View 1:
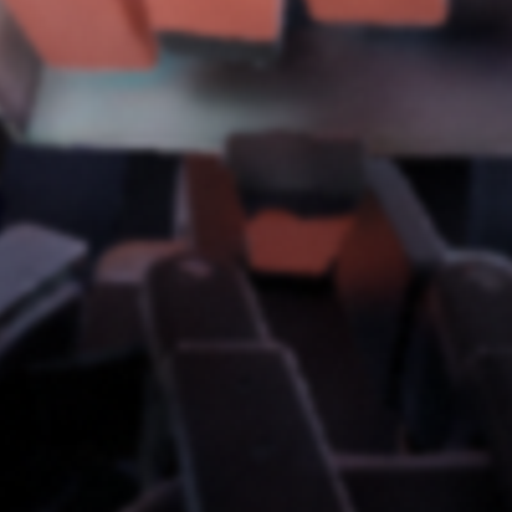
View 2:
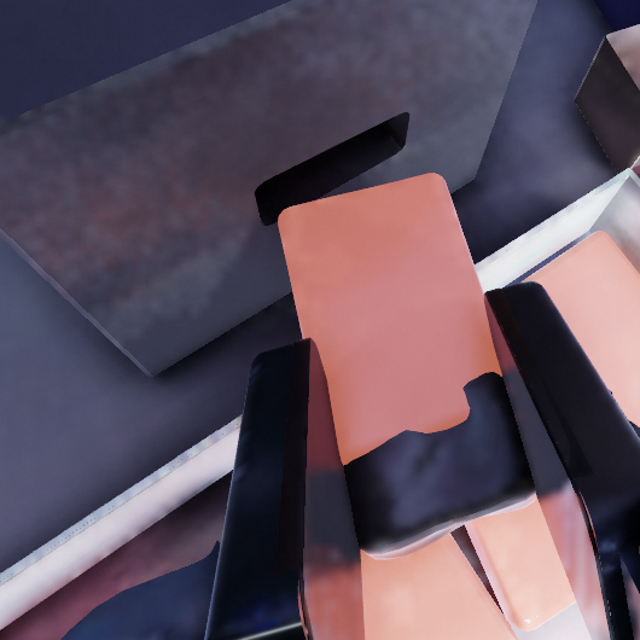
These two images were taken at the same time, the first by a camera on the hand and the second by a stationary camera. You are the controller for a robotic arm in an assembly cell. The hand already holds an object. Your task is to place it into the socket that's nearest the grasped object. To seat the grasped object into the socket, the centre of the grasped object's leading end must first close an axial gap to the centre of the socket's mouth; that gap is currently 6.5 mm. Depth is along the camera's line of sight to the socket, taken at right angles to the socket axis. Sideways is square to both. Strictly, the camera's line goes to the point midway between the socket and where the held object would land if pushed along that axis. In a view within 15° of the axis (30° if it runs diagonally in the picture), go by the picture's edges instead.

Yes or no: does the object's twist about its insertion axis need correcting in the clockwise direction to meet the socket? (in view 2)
Yes
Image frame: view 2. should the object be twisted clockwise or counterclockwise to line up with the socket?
clockwise
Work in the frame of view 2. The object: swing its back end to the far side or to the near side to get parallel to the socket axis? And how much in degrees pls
11° to the far side
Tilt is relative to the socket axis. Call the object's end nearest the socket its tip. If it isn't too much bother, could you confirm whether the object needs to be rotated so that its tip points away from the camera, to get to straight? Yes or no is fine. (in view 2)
No
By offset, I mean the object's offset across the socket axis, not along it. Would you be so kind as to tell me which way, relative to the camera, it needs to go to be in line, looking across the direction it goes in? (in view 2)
Toward the camera
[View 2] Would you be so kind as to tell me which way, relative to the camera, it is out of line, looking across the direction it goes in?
Away from the camera
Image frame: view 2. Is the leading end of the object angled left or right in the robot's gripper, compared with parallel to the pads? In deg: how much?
2° left
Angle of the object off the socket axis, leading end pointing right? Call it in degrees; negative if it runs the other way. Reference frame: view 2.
18
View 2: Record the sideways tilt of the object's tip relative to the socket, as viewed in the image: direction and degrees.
Right, 18°
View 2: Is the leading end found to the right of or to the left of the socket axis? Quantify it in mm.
0.0 mm
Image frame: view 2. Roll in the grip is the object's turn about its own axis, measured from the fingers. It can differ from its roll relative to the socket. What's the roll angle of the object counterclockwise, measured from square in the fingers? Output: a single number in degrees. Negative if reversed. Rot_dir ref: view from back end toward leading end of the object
0
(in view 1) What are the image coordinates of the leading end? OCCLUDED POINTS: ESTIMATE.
x=263, y=242
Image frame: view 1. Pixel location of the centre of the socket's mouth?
x=272, y=260
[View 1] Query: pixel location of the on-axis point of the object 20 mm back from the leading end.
x=277, y=209
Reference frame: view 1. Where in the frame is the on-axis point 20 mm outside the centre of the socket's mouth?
x=247, y=215
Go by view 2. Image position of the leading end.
x=364, y=203
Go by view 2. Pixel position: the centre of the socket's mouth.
x=336, y=166
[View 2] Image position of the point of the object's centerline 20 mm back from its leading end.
x=402, y=337
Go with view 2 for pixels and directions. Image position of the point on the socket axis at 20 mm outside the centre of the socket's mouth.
x=420, y=279
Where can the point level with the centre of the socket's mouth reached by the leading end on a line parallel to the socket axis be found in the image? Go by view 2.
x=338, y=168
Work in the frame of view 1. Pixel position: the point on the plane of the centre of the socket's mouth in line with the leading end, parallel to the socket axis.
x=271, y=256
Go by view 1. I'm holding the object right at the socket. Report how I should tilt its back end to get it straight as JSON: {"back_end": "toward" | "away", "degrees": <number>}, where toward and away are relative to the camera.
{"back_end": "away", "degrees": 16}
